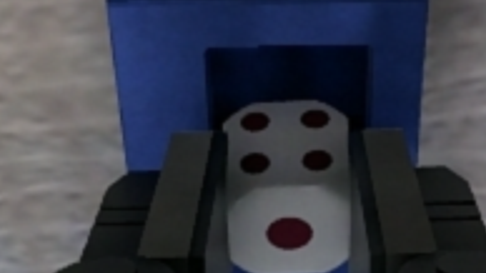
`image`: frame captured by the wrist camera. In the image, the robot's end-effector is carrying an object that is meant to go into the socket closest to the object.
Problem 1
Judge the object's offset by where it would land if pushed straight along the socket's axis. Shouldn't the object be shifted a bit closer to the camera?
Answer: Yes

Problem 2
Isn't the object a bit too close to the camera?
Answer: No

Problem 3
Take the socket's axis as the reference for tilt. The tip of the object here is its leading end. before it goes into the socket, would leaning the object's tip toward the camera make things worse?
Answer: no

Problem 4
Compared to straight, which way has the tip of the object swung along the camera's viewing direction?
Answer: Away from the camera
